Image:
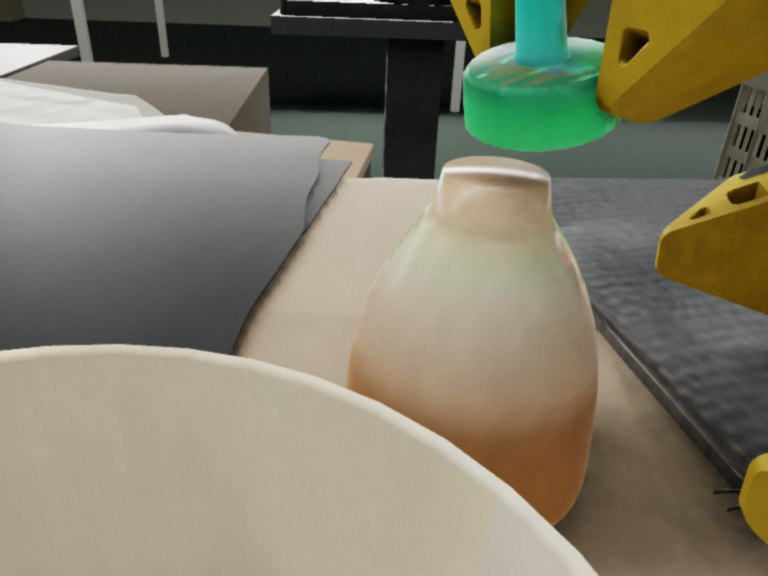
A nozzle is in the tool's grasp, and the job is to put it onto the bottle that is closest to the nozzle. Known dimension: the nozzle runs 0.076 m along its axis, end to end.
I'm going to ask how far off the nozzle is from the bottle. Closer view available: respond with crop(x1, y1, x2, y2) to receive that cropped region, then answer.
crop(380, 0, 720, 340)
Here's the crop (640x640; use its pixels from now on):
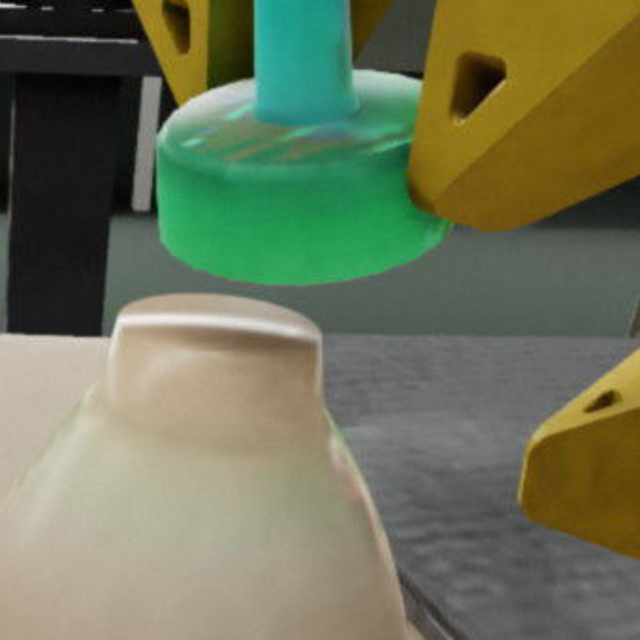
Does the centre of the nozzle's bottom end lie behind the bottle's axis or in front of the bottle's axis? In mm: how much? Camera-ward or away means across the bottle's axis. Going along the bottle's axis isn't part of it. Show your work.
Leading end at (302,224), bottle at (218,324)
Gap along the axis ≈ 12.8 mm
Pushed straight on, it lands at (285,334)
Its miss has a component of 3.4 px toward the viewer
Scale that way ≈ 2.66 px/mm
Offset = 3.4 / 2.66 = 1.3 mm
Final answer: In front, 1.3 mm
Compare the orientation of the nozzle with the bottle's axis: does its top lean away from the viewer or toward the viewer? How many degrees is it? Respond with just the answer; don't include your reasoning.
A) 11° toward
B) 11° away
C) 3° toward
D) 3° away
A
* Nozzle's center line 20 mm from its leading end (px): (305,37)
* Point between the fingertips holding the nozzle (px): (337,185)
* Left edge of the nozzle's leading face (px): (160,229)
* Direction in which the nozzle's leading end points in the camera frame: [0.14, 0.79, 0.60]
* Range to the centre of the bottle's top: 14.5 cm
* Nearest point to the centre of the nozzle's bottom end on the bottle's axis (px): (232,215)
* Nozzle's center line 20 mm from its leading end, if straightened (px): (333,30)
